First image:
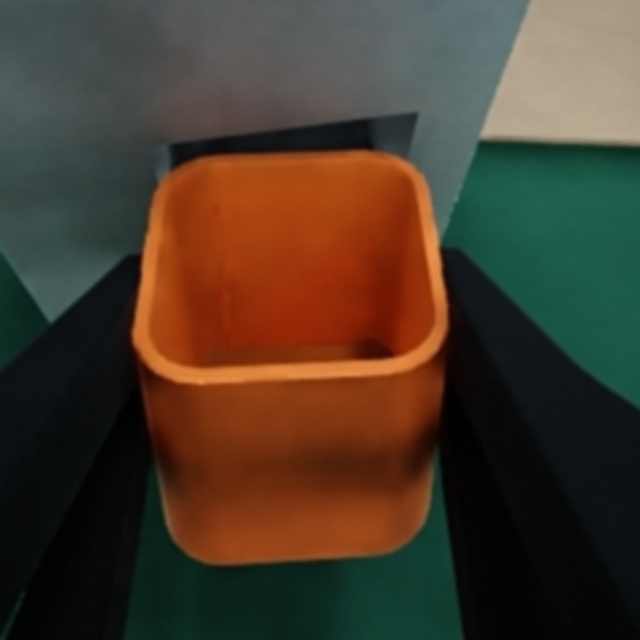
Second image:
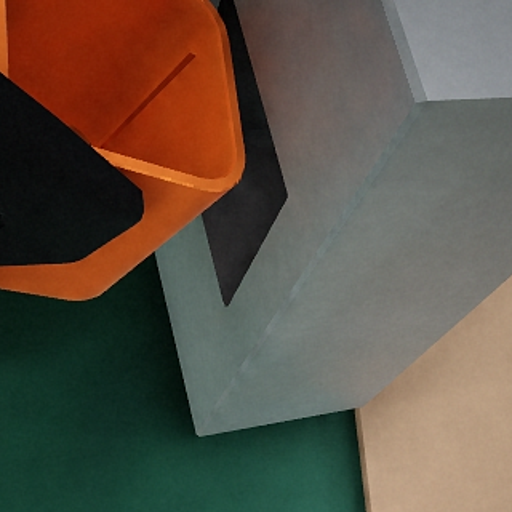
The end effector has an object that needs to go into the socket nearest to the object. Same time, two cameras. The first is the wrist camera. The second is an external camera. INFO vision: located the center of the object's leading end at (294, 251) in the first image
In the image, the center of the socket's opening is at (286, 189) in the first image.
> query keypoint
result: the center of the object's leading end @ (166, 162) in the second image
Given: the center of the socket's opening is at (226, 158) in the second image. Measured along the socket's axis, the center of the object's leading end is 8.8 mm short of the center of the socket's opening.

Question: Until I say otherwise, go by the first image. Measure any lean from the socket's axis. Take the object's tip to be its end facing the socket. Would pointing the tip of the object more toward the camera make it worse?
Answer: No
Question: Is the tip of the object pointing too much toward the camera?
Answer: No
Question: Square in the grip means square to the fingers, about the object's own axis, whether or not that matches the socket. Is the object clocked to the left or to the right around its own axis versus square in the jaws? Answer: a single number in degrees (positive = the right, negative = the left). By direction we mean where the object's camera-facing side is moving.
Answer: -0.2
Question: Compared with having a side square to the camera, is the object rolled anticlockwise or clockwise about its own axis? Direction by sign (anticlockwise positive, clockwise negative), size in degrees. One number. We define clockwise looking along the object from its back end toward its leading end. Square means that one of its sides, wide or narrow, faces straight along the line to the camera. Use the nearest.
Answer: +0.7
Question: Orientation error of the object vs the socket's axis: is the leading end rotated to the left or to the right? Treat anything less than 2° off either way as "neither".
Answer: right
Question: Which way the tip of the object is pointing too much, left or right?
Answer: It points too much to the right.
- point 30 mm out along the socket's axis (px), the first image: (320, 420)
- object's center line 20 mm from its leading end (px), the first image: (295, 381)
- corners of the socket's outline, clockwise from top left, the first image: (148, 146), (419, 111), (392, 222), (176, 254)
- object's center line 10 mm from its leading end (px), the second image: (101, 142)
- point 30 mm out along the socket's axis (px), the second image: (7, 172)
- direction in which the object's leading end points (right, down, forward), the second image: [0.73, 0.13, 0.67]
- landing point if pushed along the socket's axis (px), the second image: (225, 158)
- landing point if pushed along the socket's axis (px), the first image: (285, 190)
